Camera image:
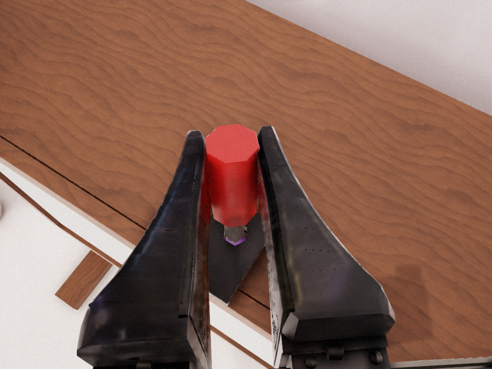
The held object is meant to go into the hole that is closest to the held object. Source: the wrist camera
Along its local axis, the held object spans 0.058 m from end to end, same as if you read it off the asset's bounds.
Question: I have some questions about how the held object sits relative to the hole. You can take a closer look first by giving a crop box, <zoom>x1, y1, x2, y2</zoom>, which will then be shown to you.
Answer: <zoom>180, 170, 280, 270</zoom>
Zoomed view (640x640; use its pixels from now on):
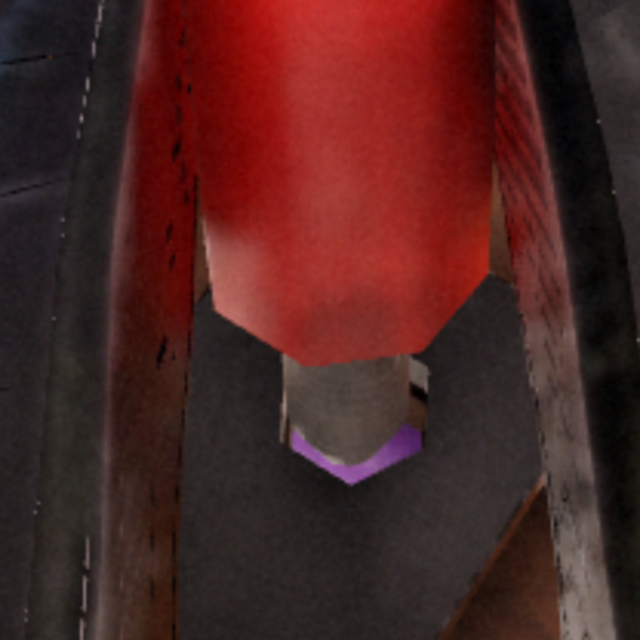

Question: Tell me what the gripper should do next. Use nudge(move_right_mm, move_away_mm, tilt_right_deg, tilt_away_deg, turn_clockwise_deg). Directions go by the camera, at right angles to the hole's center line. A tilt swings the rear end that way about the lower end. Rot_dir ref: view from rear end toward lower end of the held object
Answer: nudge(0.4, 3.1, 0, -13, 0)

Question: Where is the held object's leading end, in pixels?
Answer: (348, 440)

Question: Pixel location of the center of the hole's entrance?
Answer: (354, 404)

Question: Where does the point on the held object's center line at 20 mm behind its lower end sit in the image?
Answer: (344, 267)

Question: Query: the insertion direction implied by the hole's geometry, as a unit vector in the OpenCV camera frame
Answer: [-0.02, 0.42, 0.91]

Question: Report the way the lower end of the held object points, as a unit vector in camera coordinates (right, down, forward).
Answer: [-0.01, 0.62, 0.79]

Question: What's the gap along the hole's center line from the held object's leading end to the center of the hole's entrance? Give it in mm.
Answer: 2.0 mm

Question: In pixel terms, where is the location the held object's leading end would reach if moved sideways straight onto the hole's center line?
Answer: (354, 395)

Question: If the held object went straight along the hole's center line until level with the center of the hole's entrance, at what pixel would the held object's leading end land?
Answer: (348, 449)
